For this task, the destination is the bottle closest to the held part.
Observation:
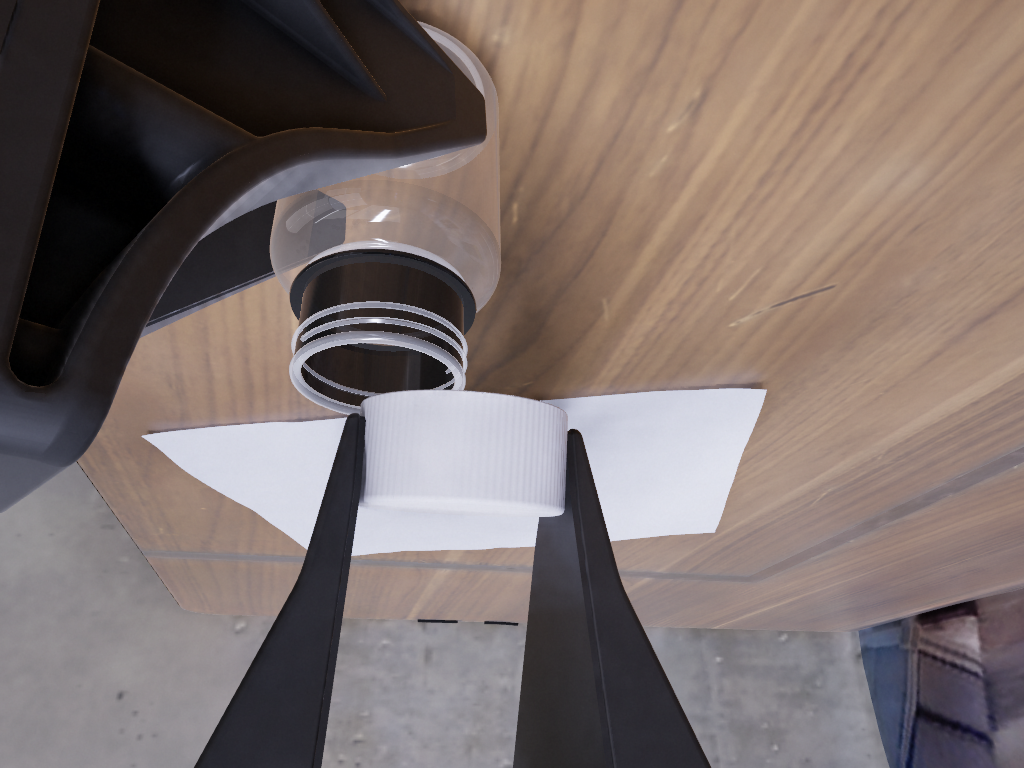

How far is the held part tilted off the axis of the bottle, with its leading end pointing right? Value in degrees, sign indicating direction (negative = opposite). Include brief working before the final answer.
Leading end at [461, 407]
10 mm back along its center line: [458, 463]
If it were straight, that would be at [460, 459]
The difference has a component of 1.5 px left
At about 5.72 px/mm, that's 1.5 / 5.72 = 0.3 mm
Its tail end leans asin(0.3 / 10) = 2° that way, so its leading end points right
Answer: 2

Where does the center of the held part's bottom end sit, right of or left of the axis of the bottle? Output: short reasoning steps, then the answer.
Leading end at [461, 407], bottle at [378, 384]
Gap along the axis ≈ 7.1 mm
Pushed straight on, it lands at [462, 373]
Its miss has a component of 83.2 px right
Scale that way ≈ 5.4 px/mm
Offset = 83.2 / 5.4 = 15.4 mm
Answer: right

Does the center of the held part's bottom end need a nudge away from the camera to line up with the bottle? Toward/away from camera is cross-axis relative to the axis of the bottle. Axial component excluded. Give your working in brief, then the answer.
Leading end at [461, 407], bottle at [378, 384]
Gap along the axis ≈ 7.1 mm
Pushed straight on, it lands at [462, 373]
Its miss has a component of 15.4 px towards the camera
Scale that way ≈ 2.57 px/mm
Offset = 15.4 / 2.57 = 6.0 mm
Answer: yes

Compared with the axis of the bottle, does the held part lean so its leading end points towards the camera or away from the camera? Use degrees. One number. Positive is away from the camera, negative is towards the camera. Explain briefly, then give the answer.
Leading end at [461, 407]
10 mm back along its center line: [458, 463]
If it were straight, that would be at [460, 459]
The difference has a component of 5.9 px away from the camera
At about 2.21 px/mm, that's 5.9 / 2.21 = 2.7 mm
Its tail end leans asin(2.7 / 10) = 16° that way, so its leading end points towards the camera
Answer: -16

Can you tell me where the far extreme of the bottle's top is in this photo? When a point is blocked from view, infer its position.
[380, 421]

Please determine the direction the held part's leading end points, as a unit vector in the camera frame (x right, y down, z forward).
[0.05, -0.97, 0.23]

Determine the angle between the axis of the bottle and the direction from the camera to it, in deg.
62 degrees

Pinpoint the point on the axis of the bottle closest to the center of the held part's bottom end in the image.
[375, 418]
